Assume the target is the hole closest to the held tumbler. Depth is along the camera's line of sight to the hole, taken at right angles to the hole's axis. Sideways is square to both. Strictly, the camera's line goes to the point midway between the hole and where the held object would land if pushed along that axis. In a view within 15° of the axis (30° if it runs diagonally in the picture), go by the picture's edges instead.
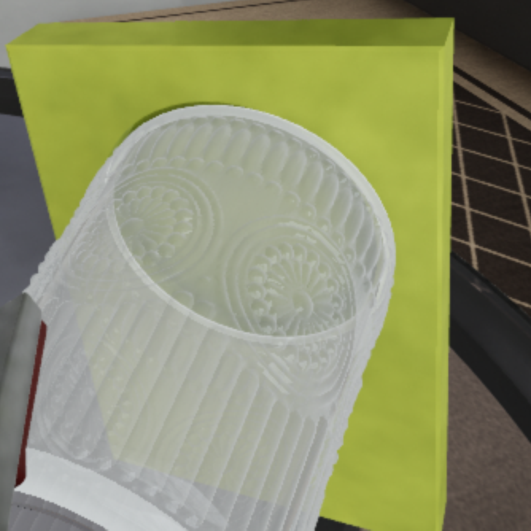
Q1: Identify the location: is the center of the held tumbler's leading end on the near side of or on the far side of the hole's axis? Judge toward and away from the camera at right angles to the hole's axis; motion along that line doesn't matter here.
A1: Near side

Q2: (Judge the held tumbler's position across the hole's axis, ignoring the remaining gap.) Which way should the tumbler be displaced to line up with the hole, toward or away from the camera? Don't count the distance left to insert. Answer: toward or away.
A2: away

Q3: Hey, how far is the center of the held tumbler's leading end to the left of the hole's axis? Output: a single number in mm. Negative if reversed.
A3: -2.7

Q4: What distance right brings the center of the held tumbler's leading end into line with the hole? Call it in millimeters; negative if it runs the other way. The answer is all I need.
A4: -2.7

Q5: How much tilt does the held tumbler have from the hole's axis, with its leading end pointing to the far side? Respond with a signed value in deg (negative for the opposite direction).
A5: -3

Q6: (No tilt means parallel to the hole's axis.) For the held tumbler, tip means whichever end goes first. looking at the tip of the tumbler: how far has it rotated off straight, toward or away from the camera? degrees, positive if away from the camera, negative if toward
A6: -3°

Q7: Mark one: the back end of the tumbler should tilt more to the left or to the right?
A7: left

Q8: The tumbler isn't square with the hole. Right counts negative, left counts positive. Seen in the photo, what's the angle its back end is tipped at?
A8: -4°

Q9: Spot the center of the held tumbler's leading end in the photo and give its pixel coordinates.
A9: [241, 232]

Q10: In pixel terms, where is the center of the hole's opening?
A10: [228, 233]

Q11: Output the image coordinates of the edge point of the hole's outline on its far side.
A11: [177, 318]

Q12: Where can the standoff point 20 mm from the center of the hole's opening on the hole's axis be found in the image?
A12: [202, 276]

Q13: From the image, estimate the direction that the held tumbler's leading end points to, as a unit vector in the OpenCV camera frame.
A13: [0.38, -0.54, 0.75]

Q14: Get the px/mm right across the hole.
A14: 3.6

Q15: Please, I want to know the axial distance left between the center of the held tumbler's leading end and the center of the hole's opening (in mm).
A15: 8.2

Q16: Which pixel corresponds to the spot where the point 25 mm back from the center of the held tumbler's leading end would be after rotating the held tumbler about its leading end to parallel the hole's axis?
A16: [206, 290]

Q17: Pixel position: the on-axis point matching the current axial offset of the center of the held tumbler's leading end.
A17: [218, 250]

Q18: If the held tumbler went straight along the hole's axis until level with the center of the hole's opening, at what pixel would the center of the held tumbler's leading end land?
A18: [251, 215]
